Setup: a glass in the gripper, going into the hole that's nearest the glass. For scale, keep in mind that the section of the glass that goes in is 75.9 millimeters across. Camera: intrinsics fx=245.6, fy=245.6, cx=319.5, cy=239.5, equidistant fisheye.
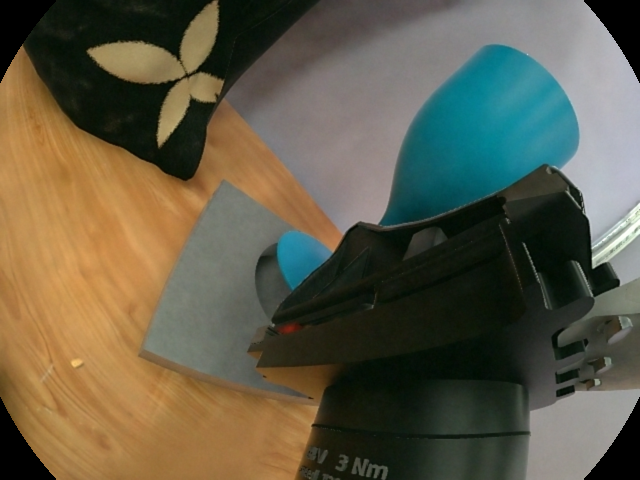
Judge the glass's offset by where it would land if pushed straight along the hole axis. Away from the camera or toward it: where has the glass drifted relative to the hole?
Toward it

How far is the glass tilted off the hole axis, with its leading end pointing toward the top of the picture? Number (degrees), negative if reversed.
-8.3

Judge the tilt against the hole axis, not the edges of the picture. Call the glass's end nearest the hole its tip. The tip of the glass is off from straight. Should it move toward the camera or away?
away
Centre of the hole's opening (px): (302, 290)
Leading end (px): (324, 279)
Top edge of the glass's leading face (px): (290, 232)
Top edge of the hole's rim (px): (277, 242)
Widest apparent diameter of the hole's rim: 110 px
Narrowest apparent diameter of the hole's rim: 76 px
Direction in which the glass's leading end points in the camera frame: [-0.69, 0.62, 0.37]
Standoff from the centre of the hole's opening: 2.70 cm
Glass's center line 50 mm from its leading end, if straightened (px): (390, 242)
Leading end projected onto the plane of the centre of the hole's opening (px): (296, 294)
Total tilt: 12.6 degrees
